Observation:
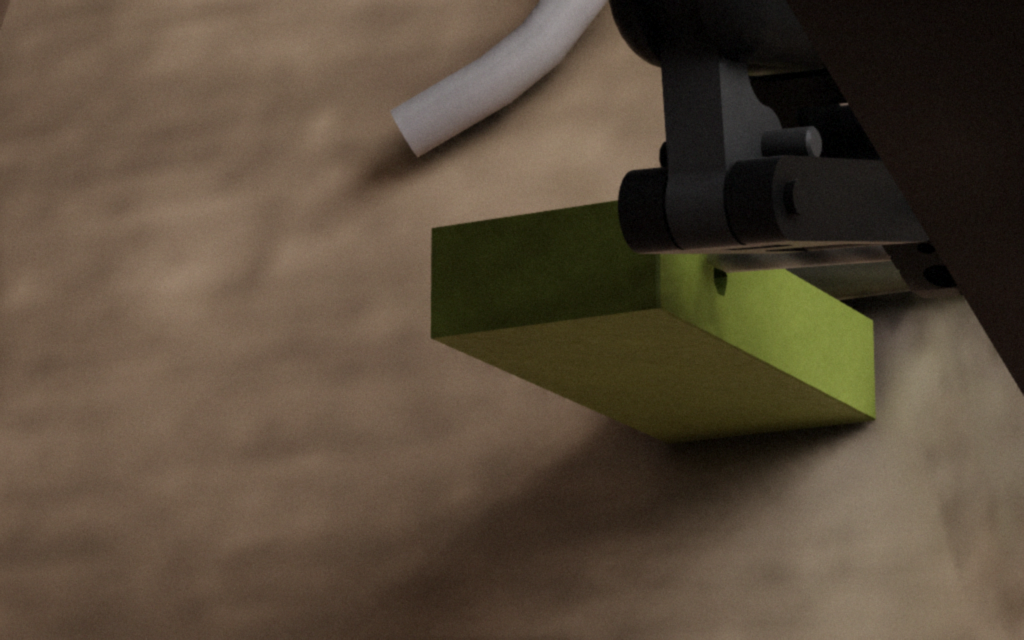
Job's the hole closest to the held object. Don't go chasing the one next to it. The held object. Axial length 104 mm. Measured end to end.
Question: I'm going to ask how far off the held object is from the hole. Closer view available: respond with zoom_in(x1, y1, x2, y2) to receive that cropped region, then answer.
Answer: zoom_in(650, 150, 850, 350)
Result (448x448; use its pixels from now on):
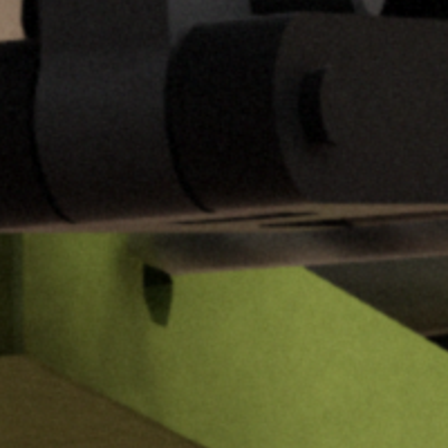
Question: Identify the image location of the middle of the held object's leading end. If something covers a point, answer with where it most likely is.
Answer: [132, 244]
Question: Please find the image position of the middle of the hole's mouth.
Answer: [158, 289]
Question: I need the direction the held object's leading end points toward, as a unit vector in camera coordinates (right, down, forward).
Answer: [-0.87, 0.06, 0.48]
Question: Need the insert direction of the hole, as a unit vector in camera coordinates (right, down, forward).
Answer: [-0.88, 0.12, 0.46]
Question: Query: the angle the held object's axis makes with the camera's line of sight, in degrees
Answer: 64°
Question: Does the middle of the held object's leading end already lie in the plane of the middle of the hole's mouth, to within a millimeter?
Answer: yes
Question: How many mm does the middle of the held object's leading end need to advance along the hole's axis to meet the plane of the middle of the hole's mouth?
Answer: 0 mm
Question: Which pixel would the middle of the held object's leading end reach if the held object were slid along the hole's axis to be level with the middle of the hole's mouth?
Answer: [127, 245]
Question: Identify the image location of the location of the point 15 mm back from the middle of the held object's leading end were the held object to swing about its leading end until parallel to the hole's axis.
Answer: [308, 220]
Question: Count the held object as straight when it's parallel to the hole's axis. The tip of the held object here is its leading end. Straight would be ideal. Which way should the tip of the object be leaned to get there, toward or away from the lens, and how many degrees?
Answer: Toward the lens, 2°
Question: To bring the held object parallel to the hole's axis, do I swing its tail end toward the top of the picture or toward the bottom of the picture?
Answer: up
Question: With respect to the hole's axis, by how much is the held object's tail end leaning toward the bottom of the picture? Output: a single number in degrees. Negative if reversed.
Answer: 3
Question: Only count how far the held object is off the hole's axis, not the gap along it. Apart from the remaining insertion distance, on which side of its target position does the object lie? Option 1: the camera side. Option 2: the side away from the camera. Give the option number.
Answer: 1
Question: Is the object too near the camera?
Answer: Yes
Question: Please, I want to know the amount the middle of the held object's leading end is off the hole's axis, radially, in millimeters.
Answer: 6 mm
